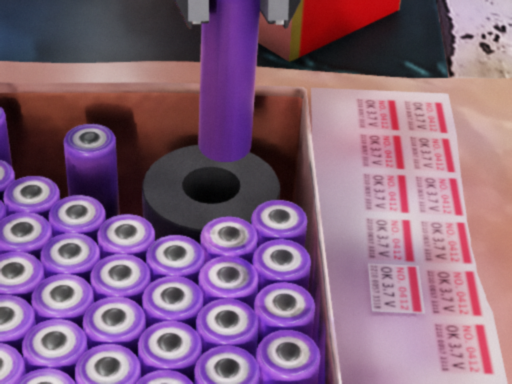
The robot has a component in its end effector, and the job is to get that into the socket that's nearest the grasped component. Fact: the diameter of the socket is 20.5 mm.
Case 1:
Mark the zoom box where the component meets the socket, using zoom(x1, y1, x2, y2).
zoom(60, 10, 340, 290)
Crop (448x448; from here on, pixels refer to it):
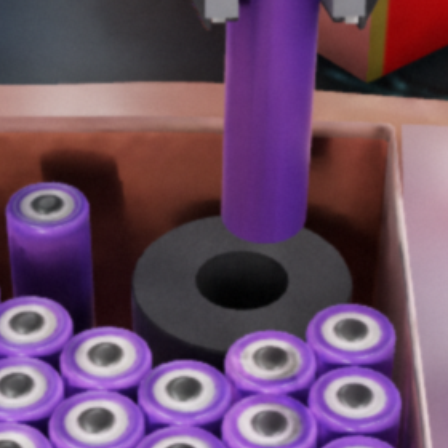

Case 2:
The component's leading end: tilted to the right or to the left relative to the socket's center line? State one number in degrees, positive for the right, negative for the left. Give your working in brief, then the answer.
Leading end at (263, 220)
50 mm back along its center line: (272, 15)
If it were straight, that would be at (269, 16)
The difference has a component of 3.8 px to the right
At about 5.12 px/mm, that's 3.8 / 5.12 = 0.7 mm
Its tail end leans asin(0.7 / 50) = 1° that way, so its leading end points to the left
Answer: -1

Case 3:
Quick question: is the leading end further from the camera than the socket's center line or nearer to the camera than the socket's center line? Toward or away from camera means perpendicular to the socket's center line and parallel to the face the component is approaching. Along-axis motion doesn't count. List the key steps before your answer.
Leading end at (263, 220), socket at (242, 279)
Gap along the axis ≈ 18.2 mm
Pushed straight in, it lands at (261, 285)
Its miss has a component of 5.5 px nearer to the camera
Scale that way ≈ 2.87 px/mm
Offset = 5.5 / 2.87 = 1.9 mm
Answer: Nearer

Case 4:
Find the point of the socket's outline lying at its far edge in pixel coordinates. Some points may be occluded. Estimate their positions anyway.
(242, 250)

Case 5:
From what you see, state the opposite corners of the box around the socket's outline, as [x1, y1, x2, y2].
[195, 251, 288, 309]

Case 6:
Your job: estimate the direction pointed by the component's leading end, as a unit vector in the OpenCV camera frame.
[-0.06, 0.78, 0.63]

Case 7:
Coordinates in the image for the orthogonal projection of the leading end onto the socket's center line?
(243, 214)

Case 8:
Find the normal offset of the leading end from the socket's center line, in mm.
4.7 mm
